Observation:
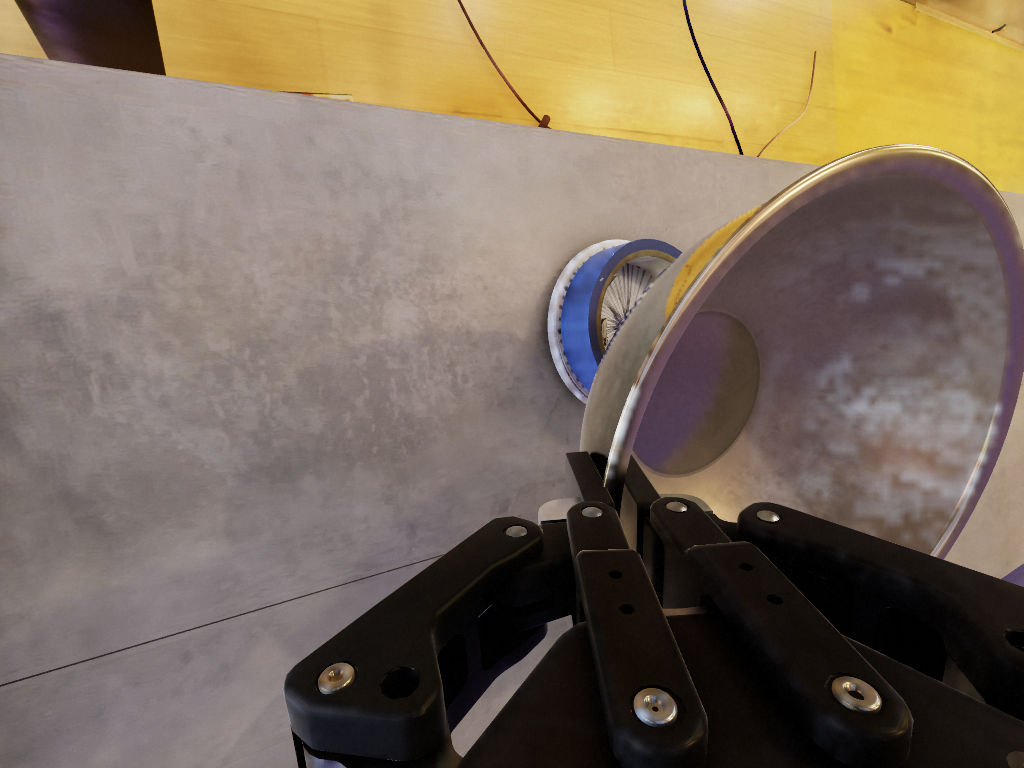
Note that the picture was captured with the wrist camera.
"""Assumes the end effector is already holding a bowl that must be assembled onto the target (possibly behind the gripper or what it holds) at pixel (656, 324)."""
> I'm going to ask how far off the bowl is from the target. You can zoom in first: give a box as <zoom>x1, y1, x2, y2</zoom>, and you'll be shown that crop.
<zoom>430, 70, 1000, 640</zoom>
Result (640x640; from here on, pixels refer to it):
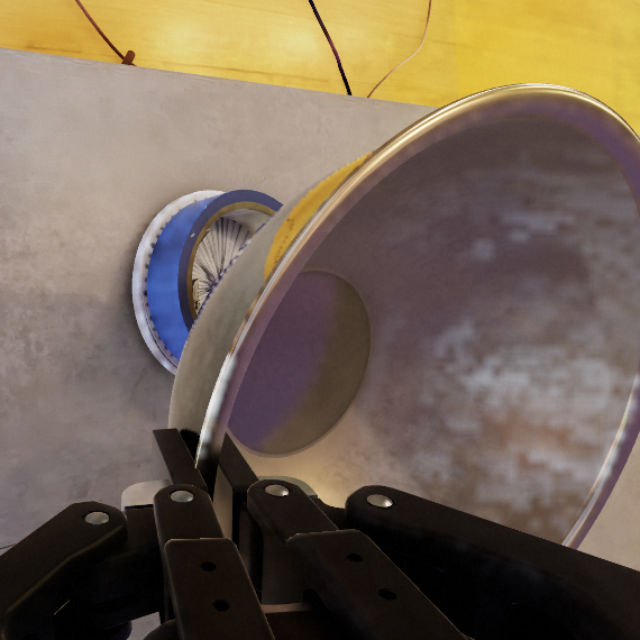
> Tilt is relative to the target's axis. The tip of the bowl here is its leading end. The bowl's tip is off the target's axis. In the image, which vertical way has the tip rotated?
Up
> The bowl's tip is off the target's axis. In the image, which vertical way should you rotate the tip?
Down
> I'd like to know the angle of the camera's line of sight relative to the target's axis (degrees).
45°
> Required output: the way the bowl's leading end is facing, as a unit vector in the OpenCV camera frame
[-0.40, -0.28, 0.87]
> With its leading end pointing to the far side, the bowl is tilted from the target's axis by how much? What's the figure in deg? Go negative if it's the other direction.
+5
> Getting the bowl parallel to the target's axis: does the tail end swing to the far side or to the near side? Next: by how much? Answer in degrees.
far side, 5°
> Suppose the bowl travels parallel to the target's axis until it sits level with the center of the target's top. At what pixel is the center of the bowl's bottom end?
[223, 360]
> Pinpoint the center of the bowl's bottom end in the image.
[297, 365]
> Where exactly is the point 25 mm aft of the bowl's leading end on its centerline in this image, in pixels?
[343, 385]
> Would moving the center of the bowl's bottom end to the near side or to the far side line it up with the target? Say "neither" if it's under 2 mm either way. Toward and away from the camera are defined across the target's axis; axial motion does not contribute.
far side
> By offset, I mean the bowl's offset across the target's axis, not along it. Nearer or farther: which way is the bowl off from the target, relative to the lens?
Nearer
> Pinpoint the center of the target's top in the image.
[254, 285]
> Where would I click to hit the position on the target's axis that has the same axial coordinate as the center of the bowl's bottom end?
[330, 278]
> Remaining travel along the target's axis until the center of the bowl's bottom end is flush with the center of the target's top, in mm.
45.0 mm
